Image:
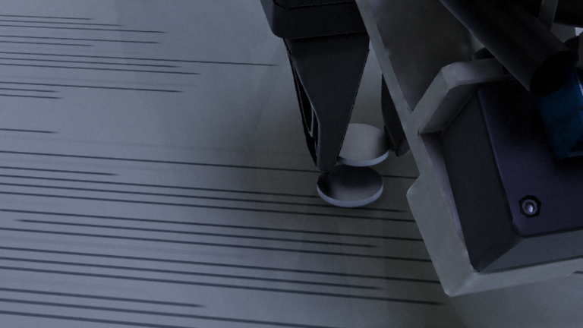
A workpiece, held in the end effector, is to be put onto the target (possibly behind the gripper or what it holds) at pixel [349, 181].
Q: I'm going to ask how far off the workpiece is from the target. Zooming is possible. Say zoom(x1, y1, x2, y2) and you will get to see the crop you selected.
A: zoom(300, 120, 430, 250)
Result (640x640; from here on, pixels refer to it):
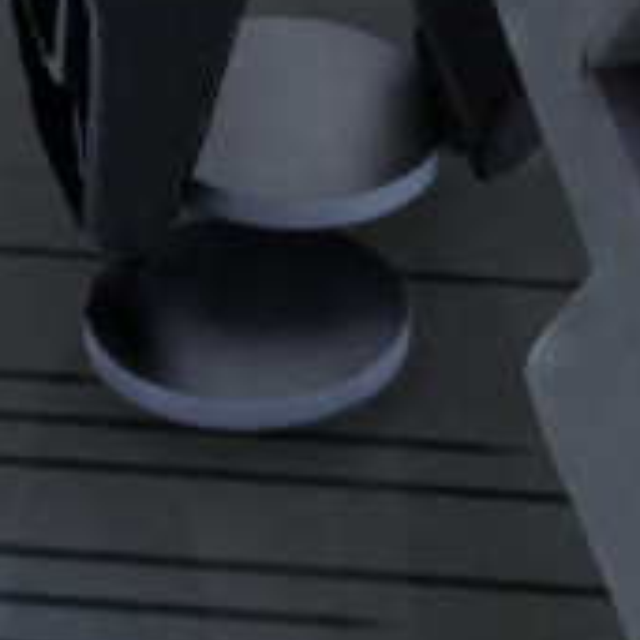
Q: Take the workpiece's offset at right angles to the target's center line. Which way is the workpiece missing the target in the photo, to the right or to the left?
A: It's missing it to the right.
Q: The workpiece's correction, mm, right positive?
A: -2 mm
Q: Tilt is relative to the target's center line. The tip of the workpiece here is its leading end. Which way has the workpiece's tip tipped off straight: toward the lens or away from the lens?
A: Away from the lens, by 2°.
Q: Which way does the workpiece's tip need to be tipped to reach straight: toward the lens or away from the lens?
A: Toward the lens, by 2°.
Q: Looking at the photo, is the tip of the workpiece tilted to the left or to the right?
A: To the left.
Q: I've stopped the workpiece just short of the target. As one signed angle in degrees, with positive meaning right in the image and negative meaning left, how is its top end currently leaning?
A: 4°
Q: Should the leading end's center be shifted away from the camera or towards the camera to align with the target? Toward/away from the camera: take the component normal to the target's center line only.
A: towards
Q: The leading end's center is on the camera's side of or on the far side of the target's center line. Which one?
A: far side
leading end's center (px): (284, 147)
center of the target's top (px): (246, 304)
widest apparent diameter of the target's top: 327 px
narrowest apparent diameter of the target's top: 190 px
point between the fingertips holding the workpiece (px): (284, 150)
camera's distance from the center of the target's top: 32.0 cm
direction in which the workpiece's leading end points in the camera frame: [-0.02, 0.80, 0.60]
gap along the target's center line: 4 mm
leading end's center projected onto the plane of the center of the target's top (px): (285, 196)
